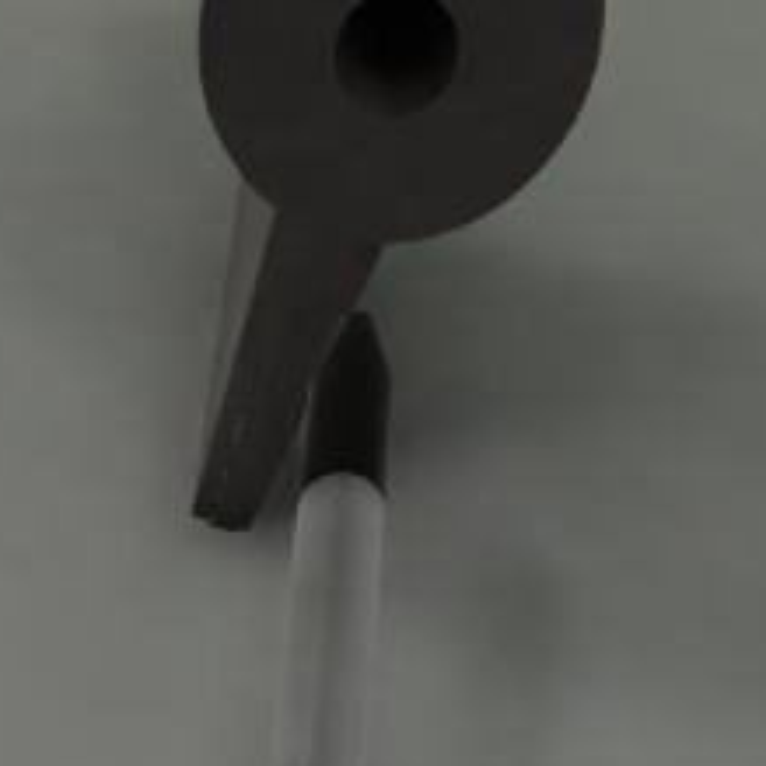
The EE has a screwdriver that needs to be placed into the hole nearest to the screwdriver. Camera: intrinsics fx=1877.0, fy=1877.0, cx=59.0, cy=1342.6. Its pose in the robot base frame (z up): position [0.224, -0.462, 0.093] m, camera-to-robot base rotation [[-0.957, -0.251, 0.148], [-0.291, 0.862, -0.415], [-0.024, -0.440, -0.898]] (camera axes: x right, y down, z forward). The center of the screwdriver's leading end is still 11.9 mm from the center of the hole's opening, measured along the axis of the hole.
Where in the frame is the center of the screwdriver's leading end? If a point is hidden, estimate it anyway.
[357, 321]
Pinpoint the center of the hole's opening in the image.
[396, 53]
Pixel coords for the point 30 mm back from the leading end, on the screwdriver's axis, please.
[320, 727]
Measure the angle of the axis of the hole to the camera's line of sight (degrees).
29°
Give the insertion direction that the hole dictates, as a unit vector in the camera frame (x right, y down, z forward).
[0.13, -0.89, 0.43]
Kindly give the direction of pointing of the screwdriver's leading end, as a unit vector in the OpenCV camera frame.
[0.13, -0.89, 0.44]
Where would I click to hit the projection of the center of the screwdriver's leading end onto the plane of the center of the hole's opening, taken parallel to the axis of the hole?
[371, 184]
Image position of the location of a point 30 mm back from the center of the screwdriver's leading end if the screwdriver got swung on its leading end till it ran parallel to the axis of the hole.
[317, 733]
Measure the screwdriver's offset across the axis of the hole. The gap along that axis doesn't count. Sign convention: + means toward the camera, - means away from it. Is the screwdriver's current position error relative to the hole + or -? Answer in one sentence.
The error is -.
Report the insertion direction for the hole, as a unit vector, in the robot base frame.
[0.16, -0.99, 0.00]
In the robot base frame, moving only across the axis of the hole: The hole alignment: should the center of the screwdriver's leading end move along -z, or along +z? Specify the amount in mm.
+z, 7.2 mm
